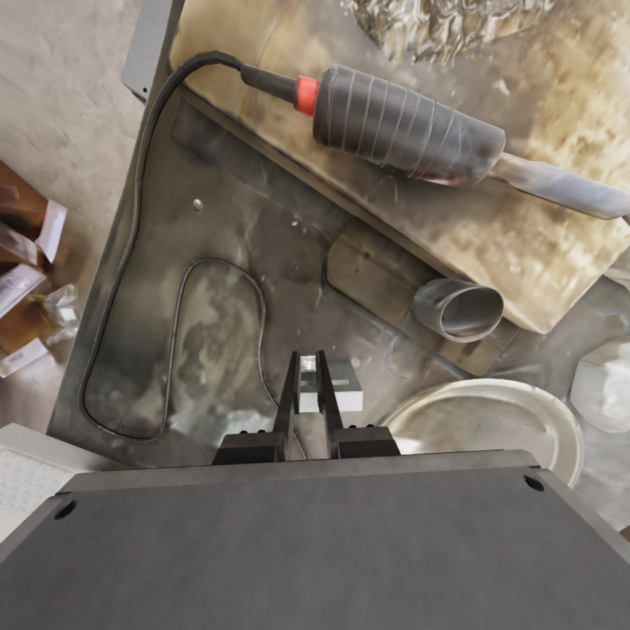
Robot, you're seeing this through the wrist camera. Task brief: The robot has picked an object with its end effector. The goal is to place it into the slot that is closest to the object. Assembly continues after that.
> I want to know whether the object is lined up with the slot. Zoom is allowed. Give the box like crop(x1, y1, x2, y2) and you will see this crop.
crop(250, 330, 350, 430)
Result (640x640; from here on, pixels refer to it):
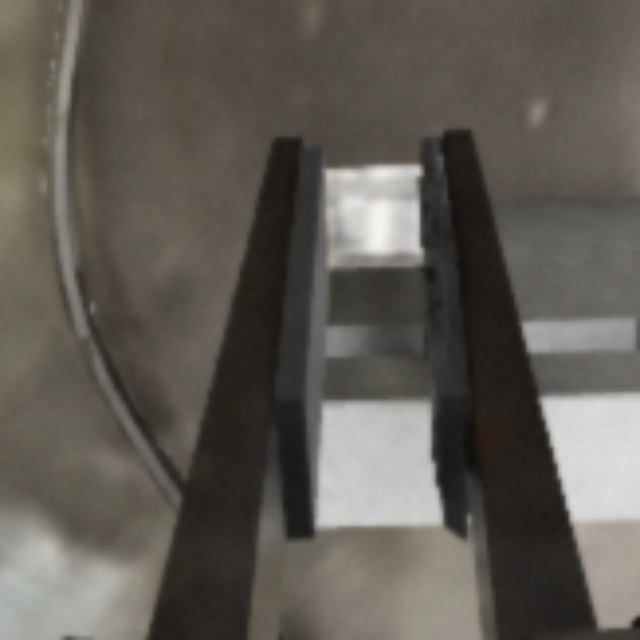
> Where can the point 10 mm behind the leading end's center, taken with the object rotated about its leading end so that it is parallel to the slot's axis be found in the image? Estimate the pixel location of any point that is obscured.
[374, 197]
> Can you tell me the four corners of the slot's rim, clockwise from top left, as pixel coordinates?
[303, 327], [431, 323], [432, 354], [299, 358]
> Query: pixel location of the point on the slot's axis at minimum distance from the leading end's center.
[363, 252]
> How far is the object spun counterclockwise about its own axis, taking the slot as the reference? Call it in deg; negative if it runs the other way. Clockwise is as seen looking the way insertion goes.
+1
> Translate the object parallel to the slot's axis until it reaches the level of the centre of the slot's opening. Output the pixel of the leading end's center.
[380, 354]
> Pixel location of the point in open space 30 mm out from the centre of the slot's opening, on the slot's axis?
[359, 146]
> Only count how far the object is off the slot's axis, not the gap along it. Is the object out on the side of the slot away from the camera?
No
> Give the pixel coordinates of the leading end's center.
[377, 264]
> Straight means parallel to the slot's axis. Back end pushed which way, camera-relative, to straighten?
Toward the camera.
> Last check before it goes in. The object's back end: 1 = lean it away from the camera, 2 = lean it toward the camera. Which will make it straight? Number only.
2
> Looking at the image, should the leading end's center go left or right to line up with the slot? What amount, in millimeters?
Left, 1.8 mm
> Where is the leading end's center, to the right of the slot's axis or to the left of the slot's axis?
Right
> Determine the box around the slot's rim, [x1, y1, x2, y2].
[299, 323, 432, 358]
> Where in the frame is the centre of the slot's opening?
[366, 340]
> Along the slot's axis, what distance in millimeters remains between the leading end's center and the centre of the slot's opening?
14.0 mm
